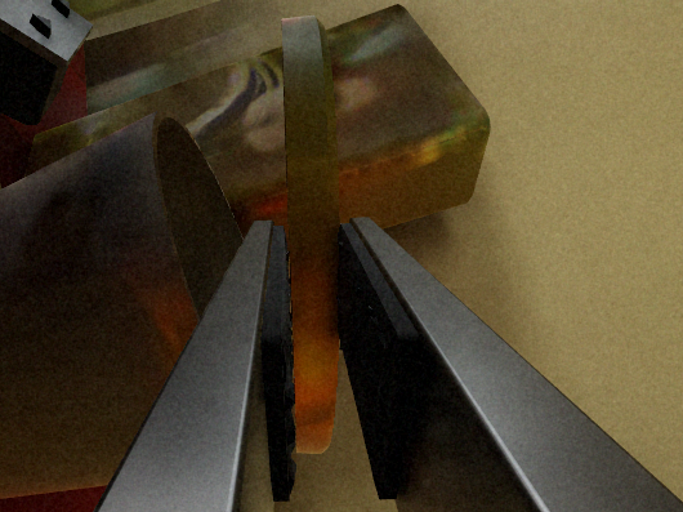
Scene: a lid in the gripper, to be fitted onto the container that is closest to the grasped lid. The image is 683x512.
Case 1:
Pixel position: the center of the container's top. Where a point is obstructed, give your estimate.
x=242, y=300
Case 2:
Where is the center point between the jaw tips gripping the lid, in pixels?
x=312, y=279
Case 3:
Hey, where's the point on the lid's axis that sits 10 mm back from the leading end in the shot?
x=317, y=266
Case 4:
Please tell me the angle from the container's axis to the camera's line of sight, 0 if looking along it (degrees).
78 deg
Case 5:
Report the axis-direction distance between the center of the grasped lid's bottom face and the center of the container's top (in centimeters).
2.1 cm
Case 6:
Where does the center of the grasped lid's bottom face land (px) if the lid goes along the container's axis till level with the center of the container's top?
x=233, y=284
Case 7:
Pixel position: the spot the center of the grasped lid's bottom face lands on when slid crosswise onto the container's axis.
x=296, y=284
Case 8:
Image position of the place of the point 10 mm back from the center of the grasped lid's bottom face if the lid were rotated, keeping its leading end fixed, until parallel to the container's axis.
x=316, y=259
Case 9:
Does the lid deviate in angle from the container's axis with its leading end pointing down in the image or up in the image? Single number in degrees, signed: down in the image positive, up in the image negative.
-15
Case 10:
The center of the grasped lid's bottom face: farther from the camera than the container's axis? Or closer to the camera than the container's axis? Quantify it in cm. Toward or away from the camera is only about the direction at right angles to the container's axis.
Can't tell exactly from this view: somewhere between 1.1 cm closer and 0.1 cm closer. I'd look again from closer, or from another side.
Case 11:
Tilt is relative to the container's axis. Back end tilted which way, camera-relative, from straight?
Away from the camera.
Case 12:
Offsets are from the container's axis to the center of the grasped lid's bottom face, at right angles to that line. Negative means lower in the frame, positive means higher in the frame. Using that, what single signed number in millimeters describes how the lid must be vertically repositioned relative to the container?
-7 mm
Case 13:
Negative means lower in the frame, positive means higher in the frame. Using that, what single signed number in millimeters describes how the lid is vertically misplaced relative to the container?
+7 mm
